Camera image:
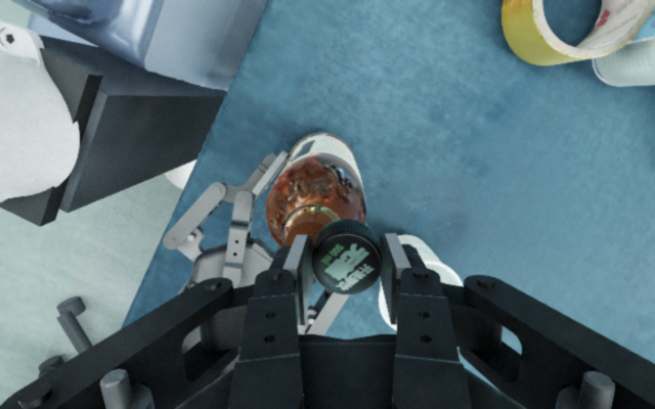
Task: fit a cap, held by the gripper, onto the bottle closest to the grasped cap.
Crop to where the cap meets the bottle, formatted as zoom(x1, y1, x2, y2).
zoom(220, 130, 460, 370)
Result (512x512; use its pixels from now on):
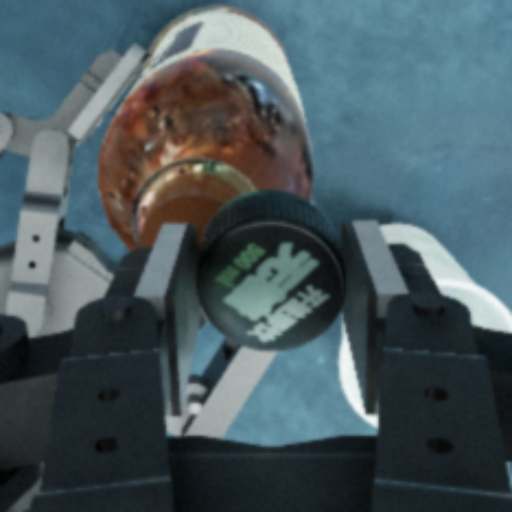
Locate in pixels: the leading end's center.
(269, 254)
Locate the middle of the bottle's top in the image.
(194, 247)
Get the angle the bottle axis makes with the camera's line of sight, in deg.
24.0
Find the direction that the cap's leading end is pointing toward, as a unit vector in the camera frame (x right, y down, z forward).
[0.05, -0.29, 0.96]
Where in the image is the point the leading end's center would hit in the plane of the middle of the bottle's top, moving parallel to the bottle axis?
(269, 247)
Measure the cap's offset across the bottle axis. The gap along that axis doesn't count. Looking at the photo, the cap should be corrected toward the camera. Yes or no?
No
